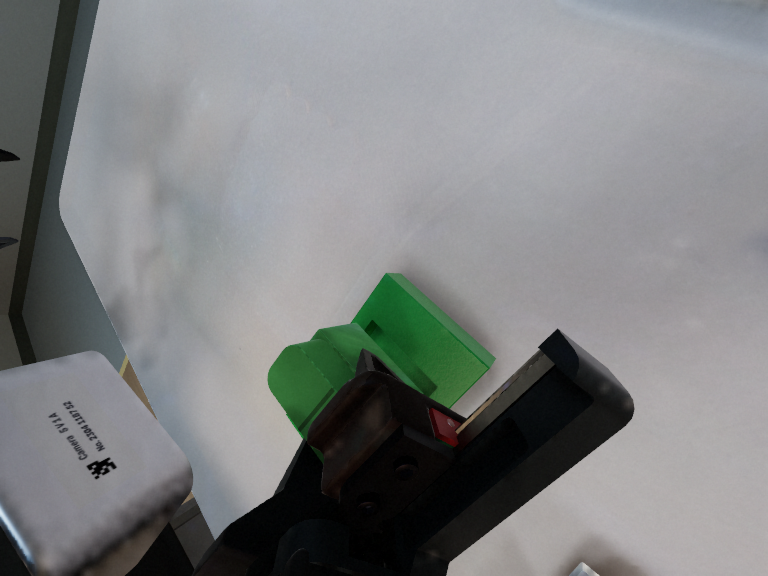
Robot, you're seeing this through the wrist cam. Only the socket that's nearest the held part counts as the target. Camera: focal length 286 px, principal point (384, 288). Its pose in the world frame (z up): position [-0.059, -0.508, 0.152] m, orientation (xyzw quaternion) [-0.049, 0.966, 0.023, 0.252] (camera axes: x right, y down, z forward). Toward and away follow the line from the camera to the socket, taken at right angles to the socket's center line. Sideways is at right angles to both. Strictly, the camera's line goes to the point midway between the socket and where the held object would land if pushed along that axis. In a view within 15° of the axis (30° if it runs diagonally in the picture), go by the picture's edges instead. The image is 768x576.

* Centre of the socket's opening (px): (389, 367)
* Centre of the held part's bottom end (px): (374, 375)
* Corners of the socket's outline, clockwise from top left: (372, 319), (438, 387), (408, 418), (349, 350)
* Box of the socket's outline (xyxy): [349, 319, 438, 418]
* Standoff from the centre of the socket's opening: 26 mm
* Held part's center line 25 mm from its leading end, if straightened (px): (350, 389)
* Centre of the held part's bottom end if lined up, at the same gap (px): (370, 378)
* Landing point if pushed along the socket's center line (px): (394, 365)
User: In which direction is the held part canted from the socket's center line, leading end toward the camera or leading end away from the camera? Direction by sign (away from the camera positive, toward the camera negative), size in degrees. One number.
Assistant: 6
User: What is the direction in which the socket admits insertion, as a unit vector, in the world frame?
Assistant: [0.00, 0.00, -1.00]
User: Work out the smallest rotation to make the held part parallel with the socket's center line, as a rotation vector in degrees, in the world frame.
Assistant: [-3, 5, 0]
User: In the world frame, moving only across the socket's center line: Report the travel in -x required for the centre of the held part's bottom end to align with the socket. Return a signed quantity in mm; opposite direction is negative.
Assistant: -3
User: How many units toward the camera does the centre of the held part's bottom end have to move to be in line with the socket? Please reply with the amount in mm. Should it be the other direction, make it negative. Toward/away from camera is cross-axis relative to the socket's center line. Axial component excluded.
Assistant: -4
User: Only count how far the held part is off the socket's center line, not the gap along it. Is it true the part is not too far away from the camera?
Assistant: Yes
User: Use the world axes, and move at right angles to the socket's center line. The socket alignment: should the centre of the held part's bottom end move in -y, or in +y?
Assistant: +y
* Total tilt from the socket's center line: 6°
